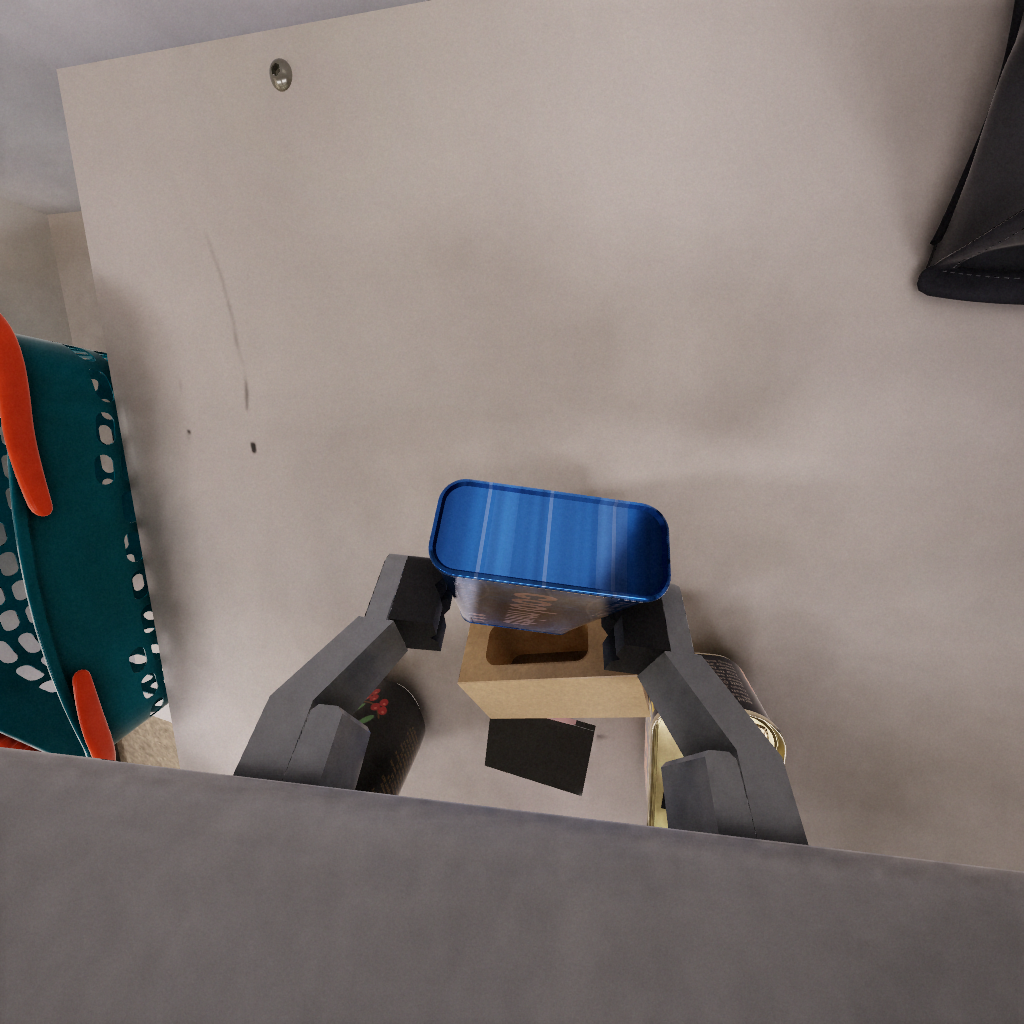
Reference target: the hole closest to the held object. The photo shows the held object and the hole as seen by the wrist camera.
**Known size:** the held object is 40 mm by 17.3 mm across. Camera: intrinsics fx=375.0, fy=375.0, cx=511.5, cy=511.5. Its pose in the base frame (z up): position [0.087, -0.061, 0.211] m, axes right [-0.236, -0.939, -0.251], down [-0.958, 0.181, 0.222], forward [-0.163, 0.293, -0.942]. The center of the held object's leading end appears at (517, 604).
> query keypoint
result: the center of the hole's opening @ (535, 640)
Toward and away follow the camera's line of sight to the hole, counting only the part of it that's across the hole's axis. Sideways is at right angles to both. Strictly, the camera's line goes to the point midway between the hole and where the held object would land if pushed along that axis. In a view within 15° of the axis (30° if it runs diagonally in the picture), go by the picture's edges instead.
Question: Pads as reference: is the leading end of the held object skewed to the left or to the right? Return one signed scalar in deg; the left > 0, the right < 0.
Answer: 2

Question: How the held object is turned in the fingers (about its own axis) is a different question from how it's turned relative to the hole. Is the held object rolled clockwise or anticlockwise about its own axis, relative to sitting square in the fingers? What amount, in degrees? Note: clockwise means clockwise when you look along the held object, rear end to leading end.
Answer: clockwise, 1 degree

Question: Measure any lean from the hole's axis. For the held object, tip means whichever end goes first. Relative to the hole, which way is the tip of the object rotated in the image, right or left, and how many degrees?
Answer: Left, 8 degrees

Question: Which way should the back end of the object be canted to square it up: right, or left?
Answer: It should be canted left.

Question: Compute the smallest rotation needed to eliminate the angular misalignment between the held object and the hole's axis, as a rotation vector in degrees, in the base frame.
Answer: [-12, 26, 21]

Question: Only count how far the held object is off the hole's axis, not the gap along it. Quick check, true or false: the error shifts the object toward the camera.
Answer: False

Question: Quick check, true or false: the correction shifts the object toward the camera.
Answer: True

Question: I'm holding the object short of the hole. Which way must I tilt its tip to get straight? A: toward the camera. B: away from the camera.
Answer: A

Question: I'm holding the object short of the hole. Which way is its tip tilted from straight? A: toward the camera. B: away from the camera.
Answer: B

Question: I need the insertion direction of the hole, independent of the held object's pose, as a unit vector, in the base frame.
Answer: [-0.87, 0.00, -0.50]

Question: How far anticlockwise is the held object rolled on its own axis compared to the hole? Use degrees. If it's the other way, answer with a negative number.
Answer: -4

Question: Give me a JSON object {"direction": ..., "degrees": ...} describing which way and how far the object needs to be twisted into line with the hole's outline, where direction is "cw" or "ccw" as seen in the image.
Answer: {"direction": "ccw", "degrees": 4}

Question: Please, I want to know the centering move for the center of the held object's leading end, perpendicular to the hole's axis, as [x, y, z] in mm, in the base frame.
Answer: [-1.0, -0.3, 1.7]

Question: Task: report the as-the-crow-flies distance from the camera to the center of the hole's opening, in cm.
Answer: 15.5 cm

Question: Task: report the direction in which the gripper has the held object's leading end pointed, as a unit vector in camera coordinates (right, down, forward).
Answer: [-0.06, 0.37, 0.93]

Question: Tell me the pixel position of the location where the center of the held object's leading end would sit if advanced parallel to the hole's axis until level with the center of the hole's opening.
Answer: (535, 636)

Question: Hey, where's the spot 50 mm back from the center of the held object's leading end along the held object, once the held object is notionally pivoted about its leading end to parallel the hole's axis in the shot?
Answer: (459, 501)

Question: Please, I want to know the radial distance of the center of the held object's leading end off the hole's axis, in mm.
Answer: 2 mm
